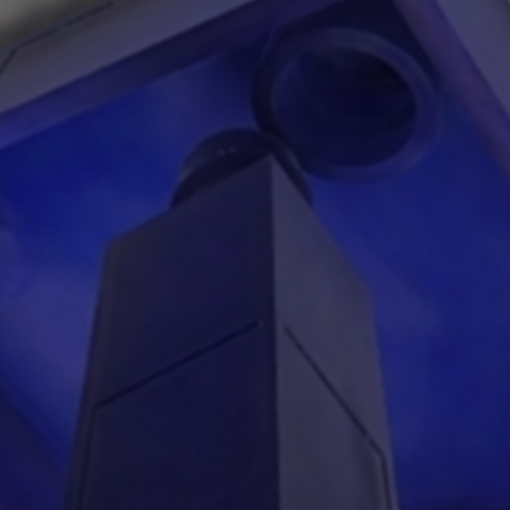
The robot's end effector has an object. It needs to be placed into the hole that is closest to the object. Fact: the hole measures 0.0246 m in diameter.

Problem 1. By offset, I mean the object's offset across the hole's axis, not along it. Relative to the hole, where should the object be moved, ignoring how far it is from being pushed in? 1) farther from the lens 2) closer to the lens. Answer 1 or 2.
2
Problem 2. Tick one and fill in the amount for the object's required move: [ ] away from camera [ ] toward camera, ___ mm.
Toward camera, 14.9 mm
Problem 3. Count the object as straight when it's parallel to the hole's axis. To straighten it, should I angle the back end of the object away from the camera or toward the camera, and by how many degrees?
Away from the camera, 9.2 degrees
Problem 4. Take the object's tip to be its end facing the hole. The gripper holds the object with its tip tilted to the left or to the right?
The tip is tilted to the left.
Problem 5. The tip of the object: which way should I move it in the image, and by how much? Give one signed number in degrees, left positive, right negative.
-10.8°
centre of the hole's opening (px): (343, 108)
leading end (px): (240, 176)
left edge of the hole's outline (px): (273, 85)
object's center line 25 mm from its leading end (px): (239, 265)
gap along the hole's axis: 7.8 mm
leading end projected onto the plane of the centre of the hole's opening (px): (250, 149)
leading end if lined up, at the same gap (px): (336, 135)
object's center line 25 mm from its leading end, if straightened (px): (204, 277)
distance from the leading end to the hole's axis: 19.9 mm
